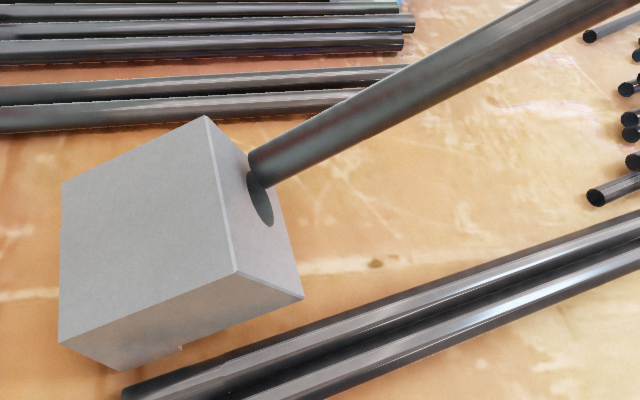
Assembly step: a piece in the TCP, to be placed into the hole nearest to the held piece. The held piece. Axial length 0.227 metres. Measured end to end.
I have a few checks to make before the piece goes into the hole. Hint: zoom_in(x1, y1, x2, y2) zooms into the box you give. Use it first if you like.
zoom_in(140, 80, 400, 340)
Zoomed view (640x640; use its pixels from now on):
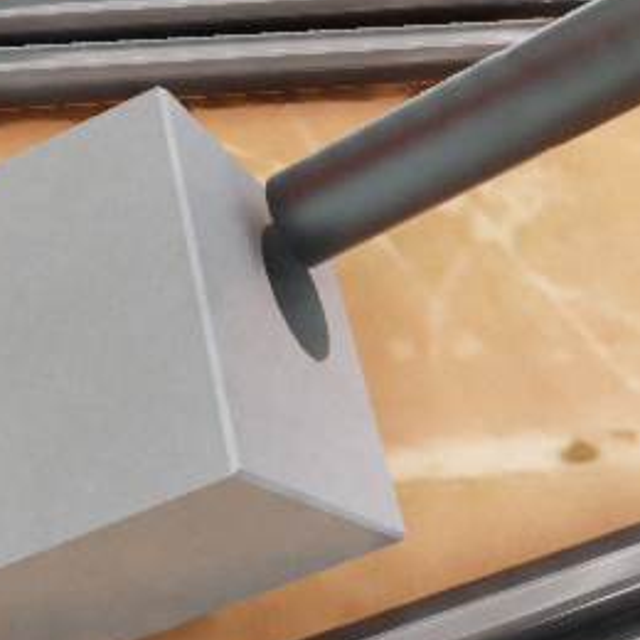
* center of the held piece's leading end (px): [293, 221]
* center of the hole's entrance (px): [296, 292]
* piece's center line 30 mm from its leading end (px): [544, 90]
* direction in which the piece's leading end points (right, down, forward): [-0.87, 0.41, 0.26]
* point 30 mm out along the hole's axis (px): [540, 188]
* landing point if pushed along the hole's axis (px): [257, 237]
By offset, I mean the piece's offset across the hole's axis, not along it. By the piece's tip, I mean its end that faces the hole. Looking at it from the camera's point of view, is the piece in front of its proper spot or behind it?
front
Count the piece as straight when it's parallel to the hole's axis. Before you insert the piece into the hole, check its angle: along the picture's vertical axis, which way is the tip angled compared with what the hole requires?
Down
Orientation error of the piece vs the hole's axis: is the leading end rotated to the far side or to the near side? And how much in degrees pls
far side, 6°
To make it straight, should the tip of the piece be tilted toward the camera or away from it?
The tip should be tilted 6° toward the camera.
